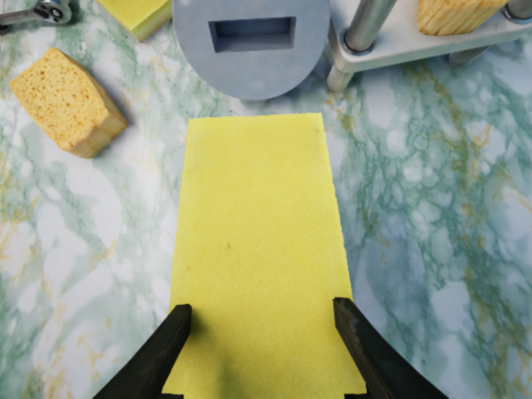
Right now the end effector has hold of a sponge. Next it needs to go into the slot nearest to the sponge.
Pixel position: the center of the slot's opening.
(253, 35)
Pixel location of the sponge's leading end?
(256, 126)
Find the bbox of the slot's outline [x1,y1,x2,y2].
[207, 16, 296, 53]
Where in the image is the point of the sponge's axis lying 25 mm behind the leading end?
(258, 168)
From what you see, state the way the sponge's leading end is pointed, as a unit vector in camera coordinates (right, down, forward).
[-0.05, -0.94, 0.34]
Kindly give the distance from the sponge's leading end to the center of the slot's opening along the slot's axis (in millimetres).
109
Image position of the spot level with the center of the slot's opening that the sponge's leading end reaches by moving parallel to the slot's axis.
(252, 35)
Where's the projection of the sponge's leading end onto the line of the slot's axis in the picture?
(257, 126)
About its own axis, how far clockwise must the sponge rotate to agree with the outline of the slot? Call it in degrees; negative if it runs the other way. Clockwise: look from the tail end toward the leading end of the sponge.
-1
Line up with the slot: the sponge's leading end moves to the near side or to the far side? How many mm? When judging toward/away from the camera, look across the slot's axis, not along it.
0 mm
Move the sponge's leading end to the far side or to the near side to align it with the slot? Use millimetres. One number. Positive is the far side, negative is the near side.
0
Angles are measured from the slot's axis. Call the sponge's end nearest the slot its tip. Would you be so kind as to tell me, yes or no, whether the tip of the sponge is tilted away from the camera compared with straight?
No
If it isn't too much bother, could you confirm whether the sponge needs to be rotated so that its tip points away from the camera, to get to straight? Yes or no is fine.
Yes
